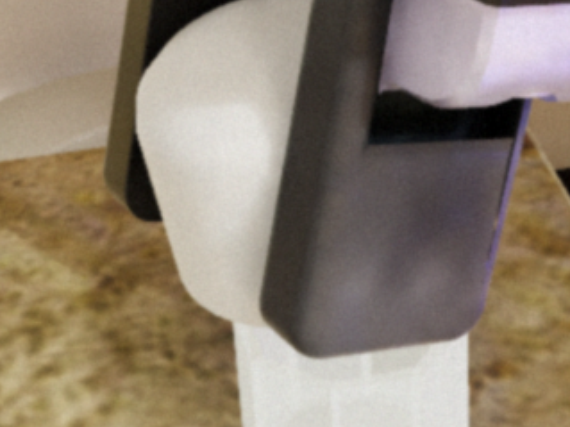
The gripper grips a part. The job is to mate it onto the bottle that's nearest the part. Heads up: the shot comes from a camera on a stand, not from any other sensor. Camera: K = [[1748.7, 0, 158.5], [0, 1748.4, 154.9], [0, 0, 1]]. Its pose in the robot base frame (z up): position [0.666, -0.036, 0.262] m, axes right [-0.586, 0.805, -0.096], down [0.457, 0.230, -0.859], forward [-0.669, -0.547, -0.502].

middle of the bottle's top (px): (347, 317)
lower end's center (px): (315, 236)
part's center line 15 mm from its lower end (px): (283, 115)
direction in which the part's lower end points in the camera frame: [0.25, 0.81, 0.54]
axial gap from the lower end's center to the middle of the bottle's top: 5.1 mm
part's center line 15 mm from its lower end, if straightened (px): (307, 107)
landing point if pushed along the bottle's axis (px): (317, 277)
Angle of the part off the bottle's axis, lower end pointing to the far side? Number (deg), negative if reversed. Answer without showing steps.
3.8
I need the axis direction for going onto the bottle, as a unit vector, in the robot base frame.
[0.00, 0.00, -1.00]
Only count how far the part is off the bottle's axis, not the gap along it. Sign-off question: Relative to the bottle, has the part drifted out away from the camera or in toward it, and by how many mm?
Out away from the camera, 7.1 mm
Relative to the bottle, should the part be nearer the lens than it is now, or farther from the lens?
Nearer
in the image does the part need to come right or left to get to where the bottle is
right
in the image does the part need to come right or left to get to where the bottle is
right
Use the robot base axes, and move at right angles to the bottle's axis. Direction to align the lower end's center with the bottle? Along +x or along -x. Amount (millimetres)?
4.5 mm +x
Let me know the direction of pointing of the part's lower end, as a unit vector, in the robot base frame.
[-0.14, 0.09, -0.99]
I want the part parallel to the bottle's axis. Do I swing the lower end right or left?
left
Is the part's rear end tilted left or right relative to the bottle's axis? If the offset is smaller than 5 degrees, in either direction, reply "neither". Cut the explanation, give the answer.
left
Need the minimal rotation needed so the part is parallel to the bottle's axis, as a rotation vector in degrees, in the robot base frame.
[-5, -8, 0]
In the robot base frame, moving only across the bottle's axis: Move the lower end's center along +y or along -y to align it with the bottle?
+y
